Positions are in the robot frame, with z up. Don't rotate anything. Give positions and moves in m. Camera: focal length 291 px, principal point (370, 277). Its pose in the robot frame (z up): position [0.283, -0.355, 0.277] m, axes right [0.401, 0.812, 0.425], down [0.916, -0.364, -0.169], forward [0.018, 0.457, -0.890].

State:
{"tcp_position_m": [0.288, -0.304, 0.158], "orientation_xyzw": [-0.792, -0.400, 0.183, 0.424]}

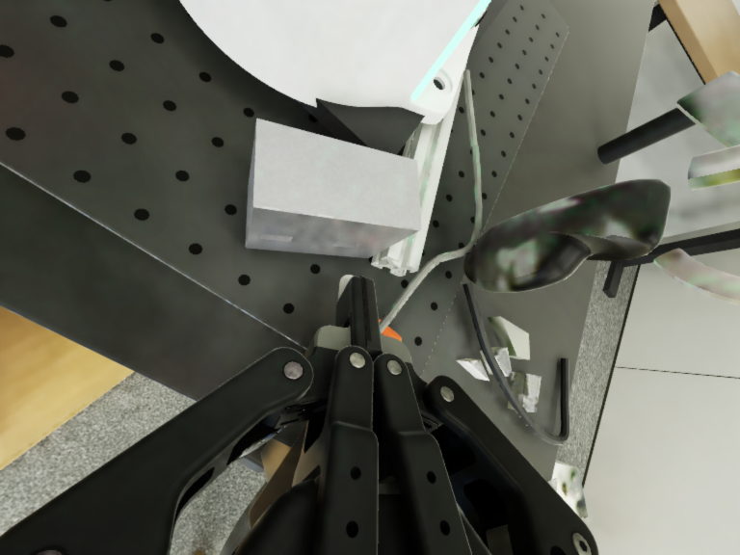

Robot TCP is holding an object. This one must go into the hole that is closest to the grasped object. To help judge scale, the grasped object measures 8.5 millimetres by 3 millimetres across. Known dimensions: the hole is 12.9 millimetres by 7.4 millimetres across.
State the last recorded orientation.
[-0.792, -0.400, 0.183, 0.424]
